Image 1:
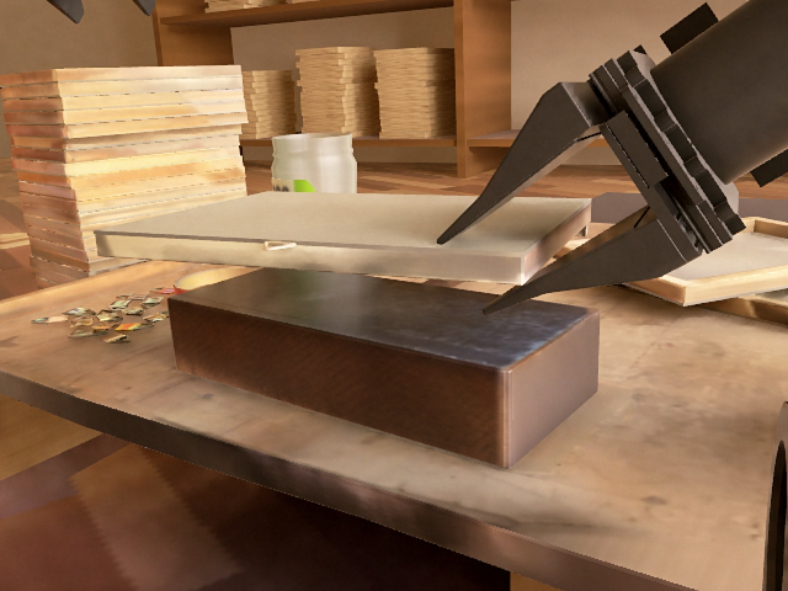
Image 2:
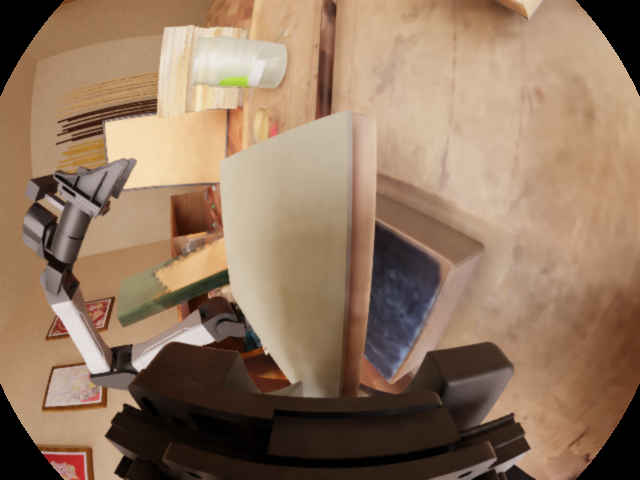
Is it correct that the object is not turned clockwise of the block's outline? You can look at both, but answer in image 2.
Yes
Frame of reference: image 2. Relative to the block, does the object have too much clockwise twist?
No.
